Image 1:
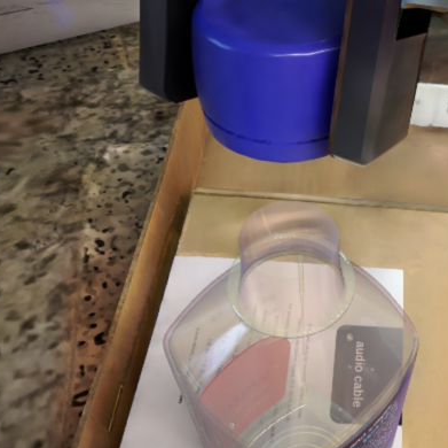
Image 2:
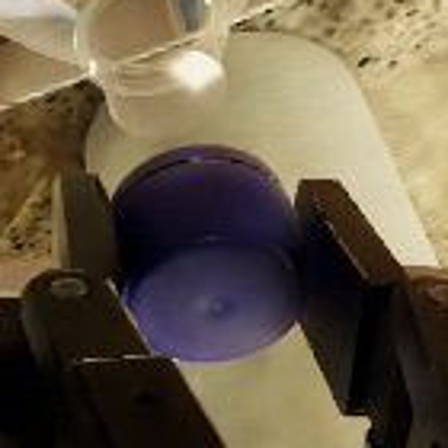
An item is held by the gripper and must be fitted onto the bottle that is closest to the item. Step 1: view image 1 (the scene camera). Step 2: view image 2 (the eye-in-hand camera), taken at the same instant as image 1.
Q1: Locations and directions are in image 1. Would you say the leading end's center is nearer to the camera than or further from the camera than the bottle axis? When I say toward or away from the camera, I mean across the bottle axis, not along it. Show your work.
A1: Image 1: leading end at [286, 117], bottle at [289, 236]
Image 2: leading end at [195, 211], bottle at [167, 96]
Let g be the gap along the axis, d the offset away from image 1's camera, and s the offset to the right in image 1
s ≈ 0.6 mm
In image 1 it looks 23.0 mm out along the axis: 0.62 g + 0.79 d = 23.0
In image 2 it looks 19.9 mm out along the axis: 0.68 g - 0.7 d - 0.19 s = 19.9
Solving: g = 32.9 mm, d = 3.3 mm
Final answer: Further

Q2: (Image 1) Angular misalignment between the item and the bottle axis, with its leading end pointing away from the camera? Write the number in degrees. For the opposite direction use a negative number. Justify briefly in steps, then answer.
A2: Leading end at [286, 117]
20 mm back along its center line: [281, 18]
If it were straight, that would be at [281, 26]
The difference has a component of 9.4 px further from the camera
At about 3.45 px/mm, that's 9.4 / 3.45 = 2.7 mm
Its rear end leans asin(2.7 / 20) = 8° that way, so its leading end points nearer to the camera
Final answer: -8
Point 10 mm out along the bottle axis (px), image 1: [288, 208]
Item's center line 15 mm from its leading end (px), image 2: [208, 275]
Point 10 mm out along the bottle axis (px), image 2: [176, 131]
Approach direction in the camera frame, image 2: [-0.06, -0.73, 0.68]
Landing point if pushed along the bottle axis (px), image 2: [161, 83]
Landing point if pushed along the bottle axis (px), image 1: [291, 225]
